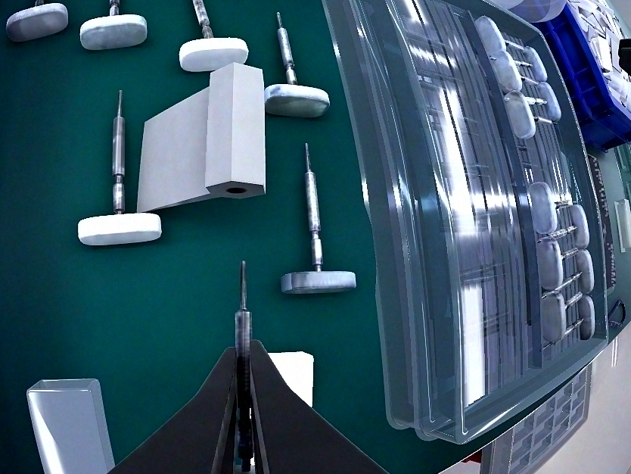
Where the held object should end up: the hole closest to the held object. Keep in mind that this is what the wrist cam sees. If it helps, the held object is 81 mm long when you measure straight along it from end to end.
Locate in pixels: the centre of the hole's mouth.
[236, 190]

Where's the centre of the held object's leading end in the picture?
[243, 260]

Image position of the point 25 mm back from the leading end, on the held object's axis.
[243, 330]

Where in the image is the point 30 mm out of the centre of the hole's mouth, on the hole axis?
[235, 273]

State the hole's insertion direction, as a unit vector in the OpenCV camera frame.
[-0.01, -0.99, 0.14]

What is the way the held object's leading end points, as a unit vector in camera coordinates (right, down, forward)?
[-0.02, -0.92, 0.39]

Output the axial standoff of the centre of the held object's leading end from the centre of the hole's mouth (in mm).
25.2

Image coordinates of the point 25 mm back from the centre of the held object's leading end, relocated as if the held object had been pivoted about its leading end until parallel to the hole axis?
[243, 330]

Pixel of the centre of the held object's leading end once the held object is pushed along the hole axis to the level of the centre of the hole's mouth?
[243, 192]

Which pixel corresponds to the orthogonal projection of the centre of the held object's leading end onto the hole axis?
[235, 260]

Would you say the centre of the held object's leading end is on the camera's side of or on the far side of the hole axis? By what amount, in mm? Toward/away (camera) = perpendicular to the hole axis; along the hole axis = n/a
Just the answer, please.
2.8 mm to the far side

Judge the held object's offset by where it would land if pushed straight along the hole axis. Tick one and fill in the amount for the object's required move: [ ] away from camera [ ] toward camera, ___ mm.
Toward camera, 2.8 mm

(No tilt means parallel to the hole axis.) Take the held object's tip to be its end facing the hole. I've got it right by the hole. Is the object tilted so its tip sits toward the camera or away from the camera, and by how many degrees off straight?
Tip away from the camera, 15°

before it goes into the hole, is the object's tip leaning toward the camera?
no

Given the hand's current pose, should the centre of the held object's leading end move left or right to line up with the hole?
left
